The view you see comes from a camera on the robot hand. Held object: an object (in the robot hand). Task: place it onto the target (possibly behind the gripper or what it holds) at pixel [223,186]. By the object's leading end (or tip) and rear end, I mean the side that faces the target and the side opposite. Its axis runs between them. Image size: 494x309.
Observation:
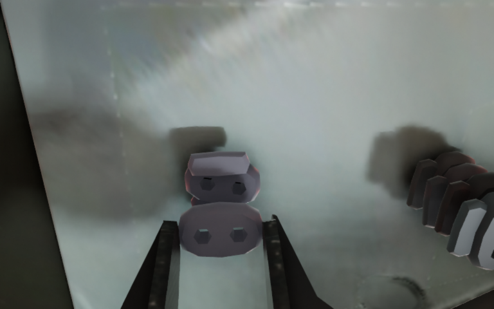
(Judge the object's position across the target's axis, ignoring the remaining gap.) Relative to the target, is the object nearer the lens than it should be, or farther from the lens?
Farther
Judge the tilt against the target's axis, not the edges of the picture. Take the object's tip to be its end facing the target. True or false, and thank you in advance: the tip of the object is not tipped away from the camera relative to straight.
False
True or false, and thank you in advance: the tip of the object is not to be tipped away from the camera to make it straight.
True
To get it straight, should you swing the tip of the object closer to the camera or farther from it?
closer
